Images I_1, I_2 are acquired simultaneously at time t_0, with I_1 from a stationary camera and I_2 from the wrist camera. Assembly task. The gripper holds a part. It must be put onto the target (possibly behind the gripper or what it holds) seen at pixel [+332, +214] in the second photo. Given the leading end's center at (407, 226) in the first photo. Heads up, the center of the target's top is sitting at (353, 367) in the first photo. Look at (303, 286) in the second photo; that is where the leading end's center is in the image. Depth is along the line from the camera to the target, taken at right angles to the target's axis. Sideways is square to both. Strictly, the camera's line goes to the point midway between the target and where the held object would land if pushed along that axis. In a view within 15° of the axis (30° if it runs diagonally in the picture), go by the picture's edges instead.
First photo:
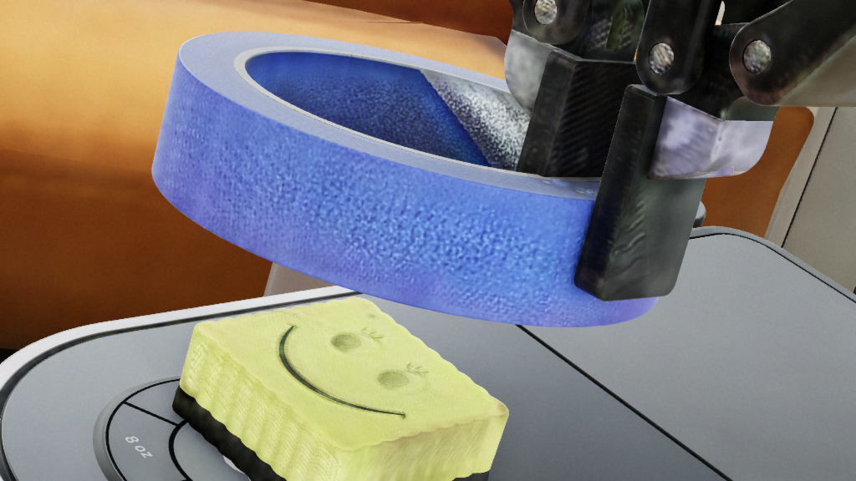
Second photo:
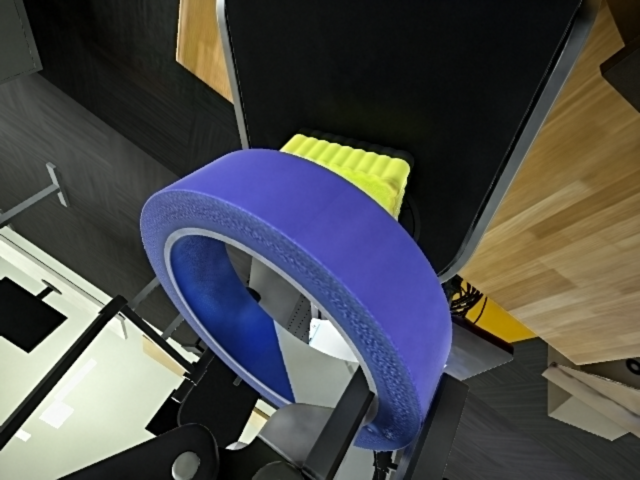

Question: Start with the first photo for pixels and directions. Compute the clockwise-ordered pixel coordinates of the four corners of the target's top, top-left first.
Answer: (185, 322), (363, 292), (519, 412), (342, 455)
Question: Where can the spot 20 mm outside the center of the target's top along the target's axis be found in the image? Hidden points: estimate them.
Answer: (379, 284)
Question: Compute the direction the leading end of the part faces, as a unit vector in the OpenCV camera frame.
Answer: [-0.25, 0.93, 0.27]
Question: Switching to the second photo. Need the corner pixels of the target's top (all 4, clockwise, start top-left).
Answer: (274, 148), (402, 182), (382, 271), (285, 236)
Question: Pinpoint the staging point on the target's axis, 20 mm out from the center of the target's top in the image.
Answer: (311, 246)
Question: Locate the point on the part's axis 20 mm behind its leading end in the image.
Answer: (267, 327)
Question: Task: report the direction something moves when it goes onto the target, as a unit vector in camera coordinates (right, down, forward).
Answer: [0.43, -0.67, 0.61]
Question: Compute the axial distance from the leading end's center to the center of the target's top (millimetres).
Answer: 36.4 mm
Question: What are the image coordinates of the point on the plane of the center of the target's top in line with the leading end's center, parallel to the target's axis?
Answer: (342, 222)
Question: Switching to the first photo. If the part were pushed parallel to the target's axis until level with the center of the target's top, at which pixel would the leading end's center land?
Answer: (359, 381)
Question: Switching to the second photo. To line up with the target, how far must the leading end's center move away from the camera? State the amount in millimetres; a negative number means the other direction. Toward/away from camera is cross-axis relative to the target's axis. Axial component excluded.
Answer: -0.6
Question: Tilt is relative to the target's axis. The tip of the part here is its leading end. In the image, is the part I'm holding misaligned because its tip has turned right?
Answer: Yes
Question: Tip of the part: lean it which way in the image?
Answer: Left
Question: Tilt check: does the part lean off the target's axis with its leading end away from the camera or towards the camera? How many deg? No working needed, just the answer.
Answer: Away, 2°
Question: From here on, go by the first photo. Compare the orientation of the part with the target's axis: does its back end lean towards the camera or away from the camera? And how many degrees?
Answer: Away, 8°
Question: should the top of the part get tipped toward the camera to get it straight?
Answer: yes
